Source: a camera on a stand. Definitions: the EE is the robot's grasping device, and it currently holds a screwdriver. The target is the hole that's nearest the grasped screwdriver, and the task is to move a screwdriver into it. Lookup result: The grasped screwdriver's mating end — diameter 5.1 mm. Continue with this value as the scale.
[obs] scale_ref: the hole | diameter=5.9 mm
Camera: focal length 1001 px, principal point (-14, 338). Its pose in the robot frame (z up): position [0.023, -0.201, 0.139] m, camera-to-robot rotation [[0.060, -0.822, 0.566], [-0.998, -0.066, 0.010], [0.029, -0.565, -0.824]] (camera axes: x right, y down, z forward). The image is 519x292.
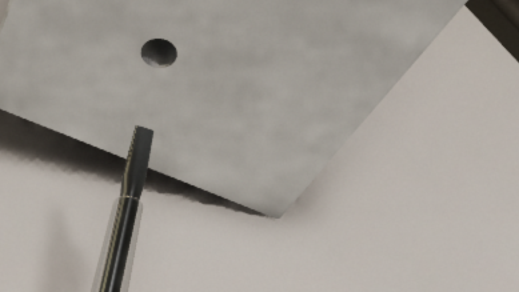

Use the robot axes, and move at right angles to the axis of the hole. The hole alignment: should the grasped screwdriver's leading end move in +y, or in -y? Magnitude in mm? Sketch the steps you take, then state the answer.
Move right ≈ -0.4 mm, along [-0.18, -0.98, -0.01]
Move away from the camera ≈ 1.5 mm, along [0.00, 0.01, -1.00]
y: -0.4 × -0.98 + 1.5 × 0.01 = 0.4 mm
Final answer: +y, 0.4 mm

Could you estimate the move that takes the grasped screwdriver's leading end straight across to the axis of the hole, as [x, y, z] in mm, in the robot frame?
[0.1, 0.4, -1.5]

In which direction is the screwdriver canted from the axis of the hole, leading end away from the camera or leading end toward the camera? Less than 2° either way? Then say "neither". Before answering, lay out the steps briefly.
If it were straight, the screwdriver would be seen about 43° from end-on
It's seen about 53° from end-on
Its back end leans 53 - 43 = 10° away from the camera, so its leading end points toward the camera
Final answer: Toward

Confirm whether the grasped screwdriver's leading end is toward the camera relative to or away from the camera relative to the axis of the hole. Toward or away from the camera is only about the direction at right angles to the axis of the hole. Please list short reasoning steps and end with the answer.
Leading end at (144, 128), hole at (158, 53)
Gap along the axis ≈ 19.3 mm
Pushed straight in, it lands at (163, 46)
Its miss has a component of 7.8 px toward the camera
Scale that way ≈ 5.11 px/mm
Offset = 7.8 / 5.11 = 1.5 mm
Final answer: Toward

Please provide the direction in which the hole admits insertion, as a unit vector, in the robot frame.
[0.98, -0.18, 0.00]

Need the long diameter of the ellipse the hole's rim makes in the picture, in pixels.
36 px

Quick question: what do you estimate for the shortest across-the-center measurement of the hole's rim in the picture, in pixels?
29 px

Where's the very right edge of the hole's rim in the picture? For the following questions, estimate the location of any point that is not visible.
(176, 56)

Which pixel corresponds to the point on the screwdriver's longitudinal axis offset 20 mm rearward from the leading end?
(120, 241)

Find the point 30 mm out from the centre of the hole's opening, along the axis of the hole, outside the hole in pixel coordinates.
(129, 185)

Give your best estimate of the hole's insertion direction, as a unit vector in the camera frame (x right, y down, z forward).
[0.24, -0.80, 0.55]

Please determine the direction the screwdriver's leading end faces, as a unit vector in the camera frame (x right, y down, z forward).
[0.24, -0.89, 0.40]

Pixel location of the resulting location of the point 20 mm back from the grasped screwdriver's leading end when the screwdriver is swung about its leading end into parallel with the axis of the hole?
(122, 226)
